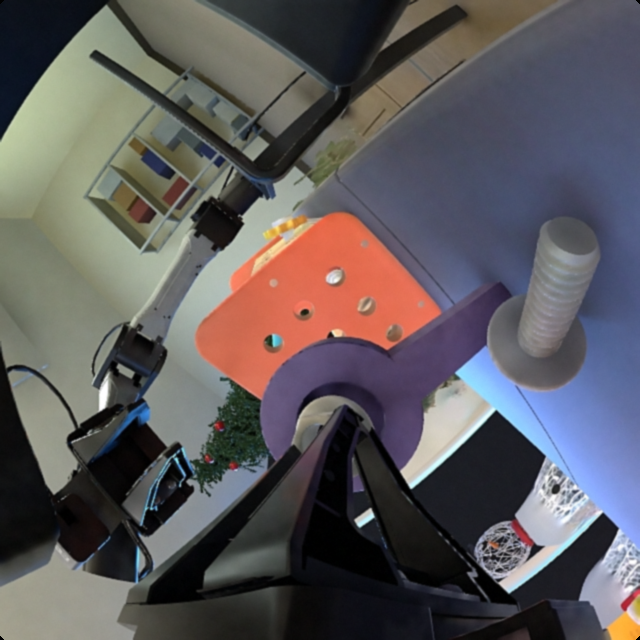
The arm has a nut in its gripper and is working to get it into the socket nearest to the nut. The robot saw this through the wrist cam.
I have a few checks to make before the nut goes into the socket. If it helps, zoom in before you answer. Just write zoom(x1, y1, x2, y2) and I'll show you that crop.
zoom(210, 370, 390, 550)
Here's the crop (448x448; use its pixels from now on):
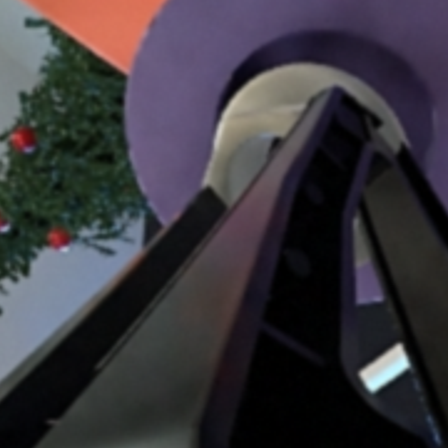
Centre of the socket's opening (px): [324, 136]
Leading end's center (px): [312, 169]
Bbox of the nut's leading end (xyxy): [221, 62, 415, 269]
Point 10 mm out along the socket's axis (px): [319, 160]
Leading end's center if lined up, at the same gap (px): [320, 158]
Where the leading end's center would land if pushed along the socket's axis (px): [317, 146]

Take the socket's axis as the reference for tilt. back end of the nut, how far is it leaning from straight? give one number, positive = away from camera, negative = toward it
-5.7°

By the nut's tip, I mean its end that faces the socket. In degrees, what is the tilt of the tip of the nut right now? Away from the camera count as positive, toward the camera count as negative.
+5.7°

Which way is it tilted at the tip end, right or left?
right

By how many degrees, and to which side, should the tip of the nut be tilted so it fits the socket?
23.7° to the left

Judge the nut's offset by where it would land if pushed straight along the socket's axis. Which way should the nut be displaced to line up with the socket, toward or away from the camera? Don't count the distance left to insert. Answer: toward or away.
toward

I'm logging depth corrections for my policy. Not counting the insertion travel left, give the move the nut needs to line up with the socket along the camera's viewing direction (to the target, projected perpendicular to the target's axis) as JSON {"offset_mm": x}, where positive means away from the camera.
{"offset_mm": -2.1}
